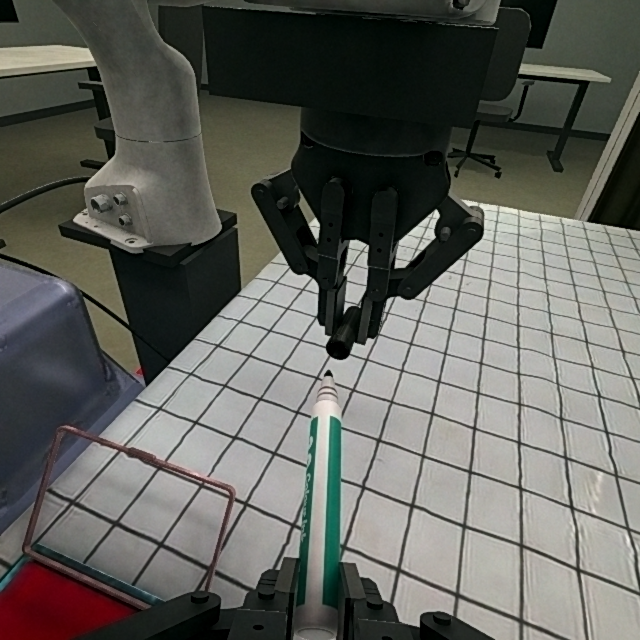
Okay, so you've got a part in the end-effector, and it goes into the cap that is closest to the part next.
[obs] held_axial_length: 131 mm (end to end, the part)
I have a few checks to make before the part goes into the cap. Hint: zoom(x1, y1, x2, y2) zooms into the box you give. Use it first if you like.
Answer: zoom(280, 310, 380, 410)
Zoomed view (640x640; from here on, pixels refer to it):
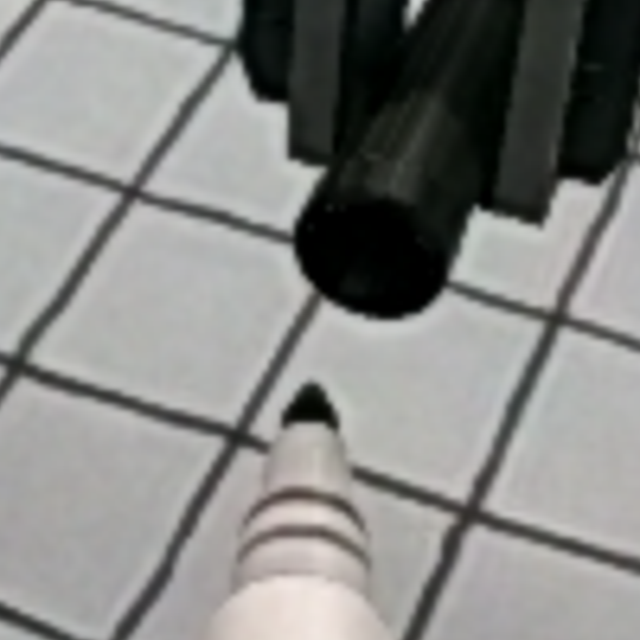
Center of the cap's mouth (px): (368, 258)
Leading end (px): (311, 386)
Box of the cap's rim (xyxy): [306, 205, 431, 310]
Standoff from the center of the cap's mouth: 1.73 cm
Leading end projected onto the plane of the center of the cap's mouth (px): (365, 274)
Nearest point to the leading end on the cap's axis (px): (314, 369)

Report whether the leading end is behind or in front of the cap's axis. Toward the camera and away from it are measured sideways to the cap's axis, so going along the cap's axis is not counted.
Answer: Behind

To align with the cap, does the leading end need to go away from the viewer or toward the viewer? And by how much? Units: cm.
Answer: Toward, 0.21 cm

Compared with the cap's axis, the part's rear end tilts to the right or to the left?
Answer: Right

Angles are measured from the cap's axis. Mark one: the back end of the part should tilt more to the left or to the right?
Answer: left
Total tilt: 16°
